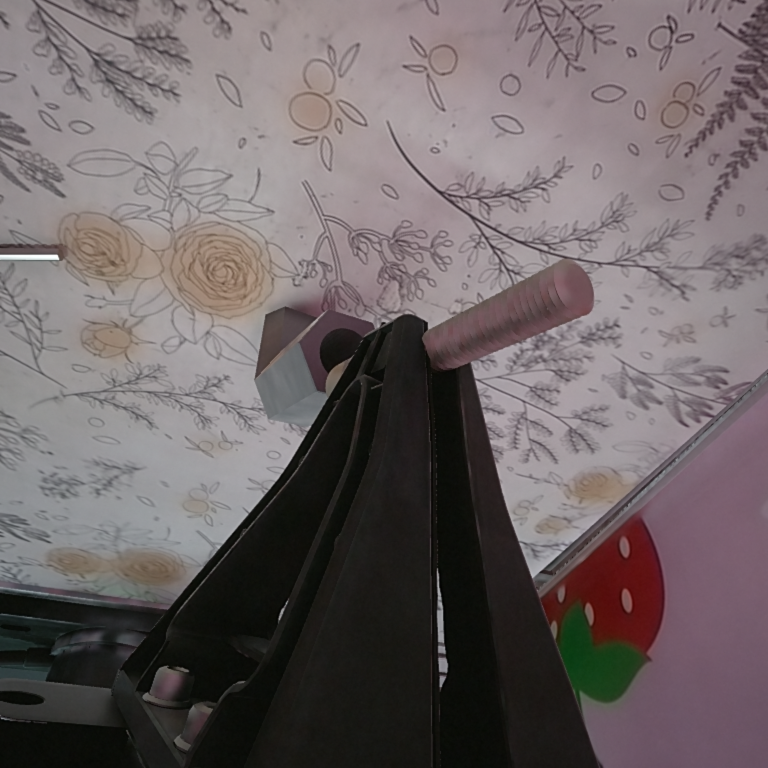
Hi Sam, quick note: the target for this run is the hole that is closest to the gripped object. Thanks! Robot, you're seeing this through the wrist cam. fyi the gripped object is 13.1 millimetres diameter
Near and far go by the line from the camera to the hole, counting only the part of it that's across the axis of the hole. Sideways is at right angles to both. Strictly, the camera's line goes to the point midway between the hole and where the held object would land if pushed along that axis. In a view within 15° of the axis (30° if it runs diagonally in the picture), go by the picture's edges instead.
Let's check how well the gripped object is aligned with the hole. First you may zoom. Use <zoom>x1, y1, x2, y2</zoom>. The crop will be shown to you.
<zoom>150, 180, 520, 550</zoom>
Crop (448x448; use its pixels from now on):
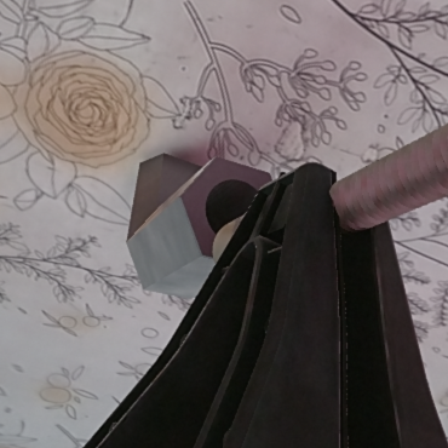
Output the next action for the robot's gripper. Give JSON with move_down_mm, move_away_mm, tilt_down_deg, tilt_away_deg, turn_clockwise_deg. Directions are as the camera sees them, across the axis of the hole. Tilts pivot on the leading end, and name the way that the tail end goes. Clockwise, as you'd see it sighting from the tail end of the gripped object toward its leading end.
{"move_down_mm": -8.2, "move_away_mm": 14.9, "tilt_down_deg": -1, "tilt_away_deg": -6, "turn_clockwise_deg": 0}
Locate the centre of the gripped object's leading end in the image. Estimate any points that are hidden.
[242, 255]
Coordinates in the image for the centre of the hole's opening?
[237, 212]
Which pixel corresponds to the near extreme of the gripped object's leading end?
[216, 272]
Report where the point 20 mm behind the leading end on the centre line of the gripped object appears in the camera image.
[302, 228]
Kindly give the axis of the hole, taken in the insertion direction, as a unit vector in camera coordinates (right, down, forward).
[-0.46, 0.22, 0.86]
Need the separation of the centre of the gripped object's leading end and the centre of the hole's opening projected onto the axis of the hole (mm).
20
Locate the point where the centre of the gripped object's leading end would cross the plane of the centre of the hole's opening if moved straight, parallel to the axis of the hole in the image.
[203, 275]
